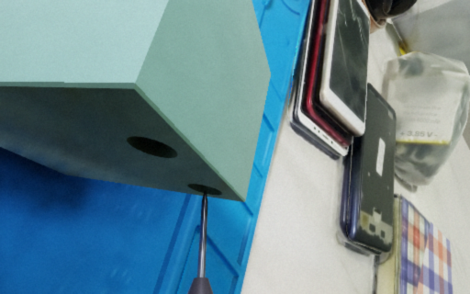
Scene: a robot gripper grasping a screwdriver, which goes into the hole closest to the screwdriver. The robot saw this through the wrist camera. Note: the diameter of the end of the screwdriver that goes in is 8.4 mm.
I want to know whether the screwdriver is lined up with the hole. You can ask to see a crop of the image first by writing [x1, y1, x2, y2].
[120, 150, 260, 290]
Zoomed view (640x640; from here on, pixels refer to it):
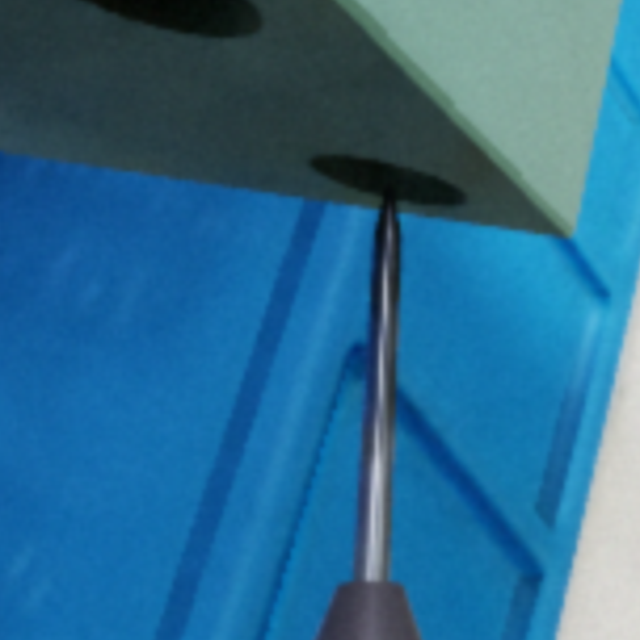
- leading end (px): (389, 188)
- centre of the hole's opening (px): (389, 182)
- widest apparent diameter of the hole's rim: 165 px
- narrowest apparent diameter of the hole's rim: 35 px
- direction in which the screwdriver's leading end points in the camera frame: [-0.02, -0.81, 0.58]
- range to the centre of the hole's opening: 8.8 cm

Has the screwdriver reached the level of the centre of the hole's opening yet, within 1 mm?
yes
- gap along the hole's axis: 1 mm
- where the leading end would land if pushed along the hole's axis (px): (392, 177)
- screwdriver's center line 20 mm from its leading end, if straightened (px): (304, 519)

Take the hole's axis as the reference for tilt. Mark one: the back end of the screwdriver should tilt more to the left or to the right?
left

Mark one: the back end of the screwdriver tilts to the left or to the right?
right

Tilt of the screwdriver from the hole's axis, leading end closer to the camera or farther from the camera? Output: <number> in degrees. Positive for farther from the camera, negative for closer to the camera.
15.8

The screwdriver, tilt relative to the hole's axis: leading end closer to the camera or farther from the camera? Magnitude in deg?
farther, 15.8°
